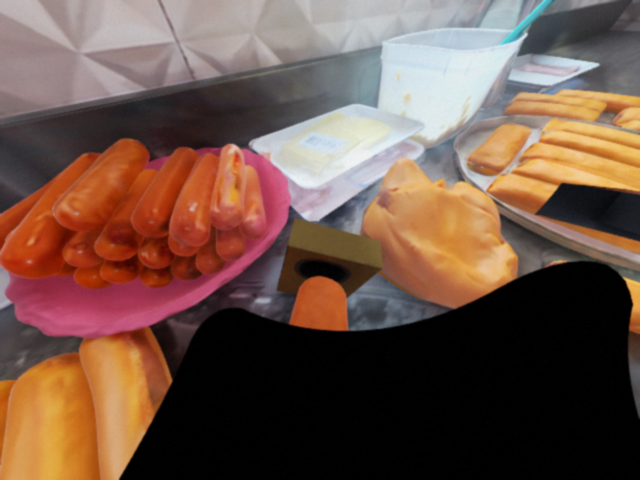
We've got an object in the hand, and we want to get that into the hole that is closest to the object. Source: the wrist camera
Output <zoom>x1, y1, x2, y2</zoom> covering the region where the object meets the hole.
<zoom>280, 230, 420, 370</zoom>
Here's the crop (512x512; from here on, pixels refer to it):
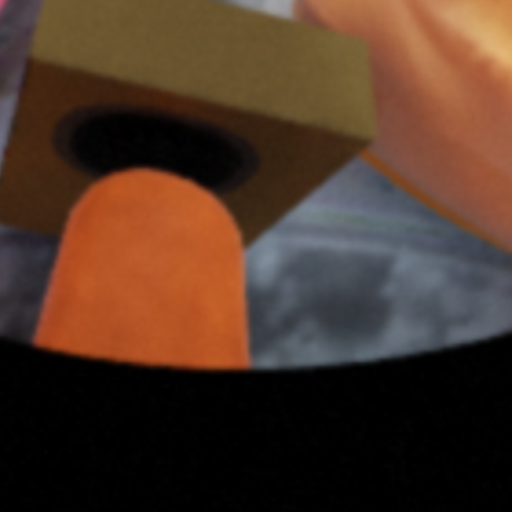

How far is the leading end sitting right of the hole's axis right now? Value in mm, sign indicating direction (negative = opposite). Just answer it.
0.6

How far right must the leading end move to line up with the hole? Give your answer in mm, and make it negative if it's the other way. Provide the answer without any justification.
-0.6

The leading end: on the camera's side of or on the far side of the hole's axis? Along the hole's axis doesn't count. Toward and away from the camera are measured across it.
camera's side

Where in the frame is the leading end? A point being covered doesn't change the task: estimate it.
[155, 179]

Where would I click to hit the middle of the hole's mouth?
[154, 155]

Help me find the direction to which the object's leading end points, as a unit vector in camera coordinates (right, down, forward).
[0.09, -0.78, 0.62]

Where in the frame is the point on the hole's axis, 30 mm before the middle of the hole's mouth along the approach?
[134, 350]

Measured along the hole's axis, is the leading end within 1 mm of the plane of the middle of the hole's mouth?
no

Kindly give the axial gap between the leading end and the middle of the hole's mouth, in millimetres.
7.6

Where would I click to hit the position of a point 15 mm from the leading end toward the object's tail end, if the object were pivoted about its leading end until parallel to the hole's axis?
[145, 280]

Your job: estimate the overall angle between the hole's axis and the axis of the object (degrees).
1
